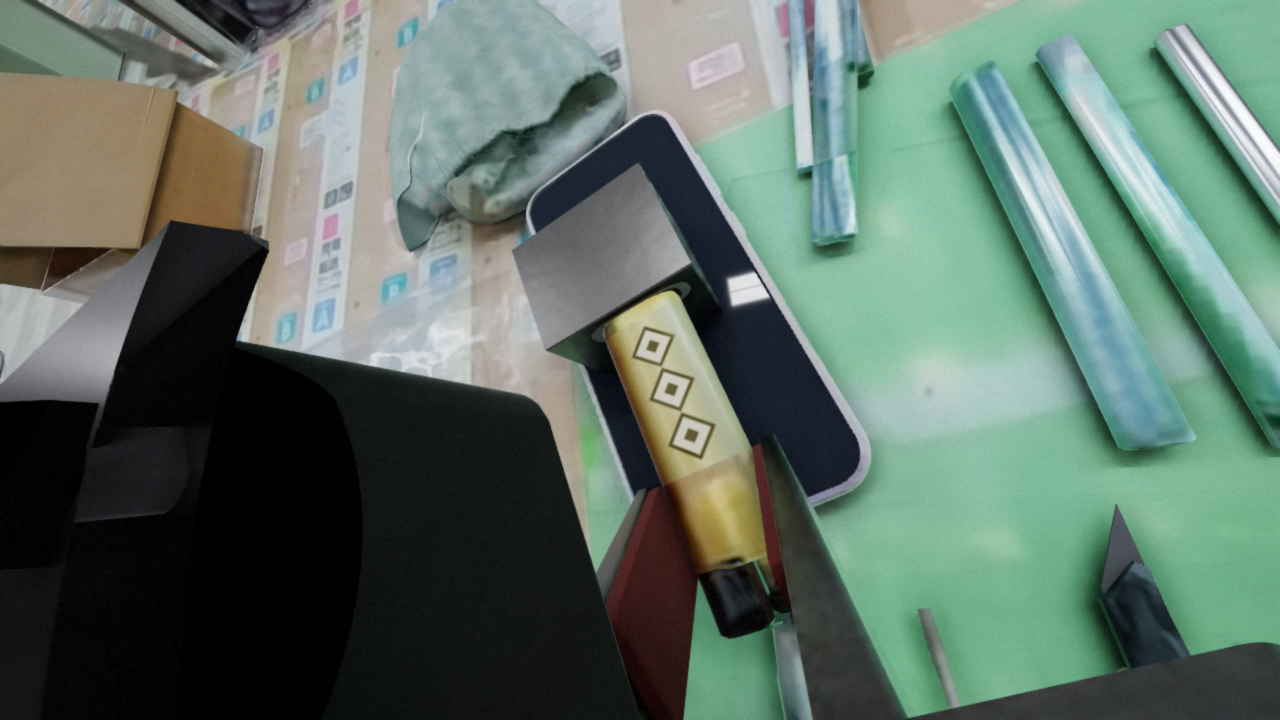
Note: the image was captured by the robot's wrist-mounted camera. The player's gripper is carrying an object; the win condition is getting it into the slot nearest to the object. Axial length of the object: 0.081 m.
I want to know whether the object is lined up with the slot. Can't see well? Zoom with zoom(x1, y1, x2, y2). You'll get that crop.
zoom(290, 140, 820, 670)
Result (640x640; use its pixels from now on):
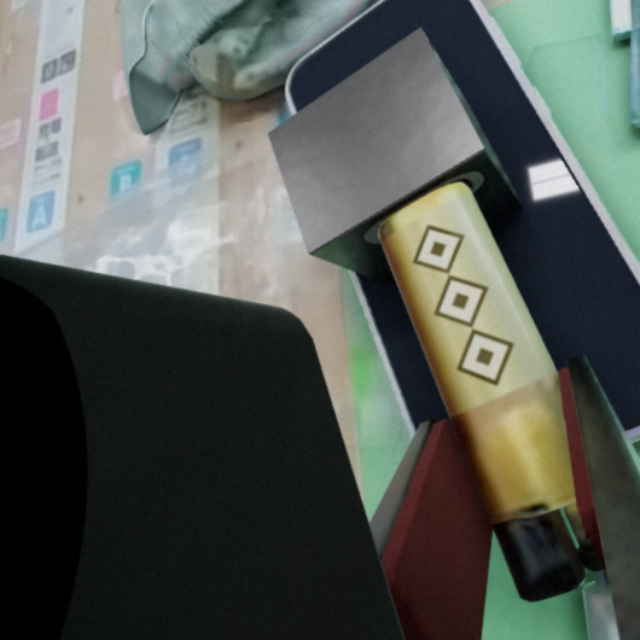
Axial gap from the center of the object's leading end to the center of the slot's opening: 1.7 mm
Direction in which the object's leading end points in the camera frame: [-0.37, -0.88, 0.32]
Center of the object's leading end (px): (420, 206)
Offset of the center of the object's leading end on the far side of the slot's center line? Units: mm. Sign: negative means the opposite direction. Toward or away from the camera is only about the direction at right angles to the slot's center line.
-5.7
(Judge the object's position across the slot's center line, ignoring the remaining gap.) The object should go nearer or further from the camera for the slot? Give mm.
Further, 5.7 mm.
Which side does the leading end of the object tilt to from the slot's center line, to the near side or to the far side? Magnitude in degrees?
2.3 degrees to the near side
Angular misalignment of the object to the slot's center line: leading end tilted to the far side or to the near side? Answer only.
Near side
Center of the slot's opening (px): (423, 209)
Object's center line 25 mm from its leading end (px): (462, 302)
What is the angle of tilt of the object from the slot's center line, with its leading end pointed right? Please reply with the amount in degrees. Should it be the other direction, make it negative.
0.5
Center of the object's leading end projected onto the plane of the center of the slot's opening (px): (417, 200)
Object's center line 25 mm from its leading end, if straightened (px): (462, 301)
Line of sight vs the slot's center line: 63.5 degrees
